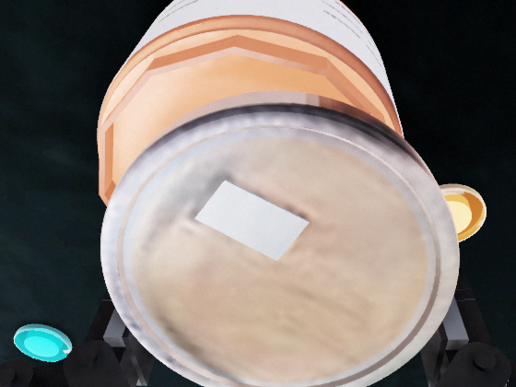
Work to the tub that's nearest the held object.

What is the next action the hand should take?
Tilt the held object's back end 11 degrees away from the camera, pivoting on its leading end. Shift the held object 10.0 mm left and 10.1 mm toward the camera. Then slide it straight on.
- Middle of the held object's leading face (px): (279, 256)
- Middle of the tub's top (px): (246, 196)
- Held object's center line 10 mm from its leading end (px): (276, 279)
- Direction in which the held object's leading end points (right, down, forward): [0.05, -0.48, 0.87]
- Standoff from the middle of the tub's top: 10.9 mm
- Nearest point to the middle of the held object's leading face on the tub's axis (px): (242, 223)
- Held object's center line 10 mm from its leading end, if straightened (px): (277, 285)
